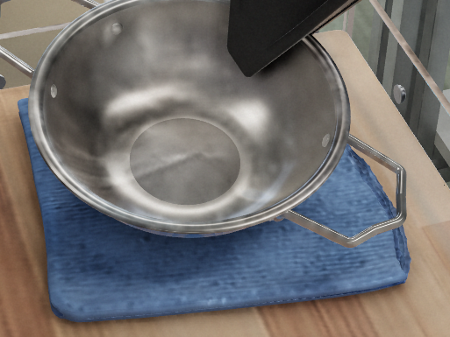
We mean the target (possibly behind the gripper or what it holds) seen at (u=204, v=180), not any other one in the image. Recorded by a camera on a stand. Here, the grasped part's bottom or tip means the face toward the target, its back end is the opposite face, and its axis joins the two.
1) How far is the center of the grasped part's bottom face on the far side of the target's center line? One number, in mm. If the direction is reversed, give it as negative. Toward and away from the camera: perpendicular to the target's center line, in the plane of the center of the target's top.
-3
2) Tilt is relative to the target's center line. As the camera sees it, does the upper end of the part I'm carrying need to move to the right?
No
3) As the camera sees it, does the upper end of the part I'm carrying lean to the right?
Yes
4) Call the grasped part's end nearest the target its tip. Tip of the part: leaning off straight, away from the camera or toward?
Away
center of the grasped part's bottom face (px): (185, 161)
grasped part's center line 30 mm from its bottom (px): (189, 100)
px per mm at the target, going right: 3.1
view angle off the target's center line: 47°
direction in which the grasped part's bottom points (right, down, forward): [-0.10, 0.64, 0.76]
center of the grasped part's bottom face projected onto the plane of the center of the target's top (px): (184, 185)
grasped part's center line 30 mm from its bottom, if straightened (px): (186, 88)
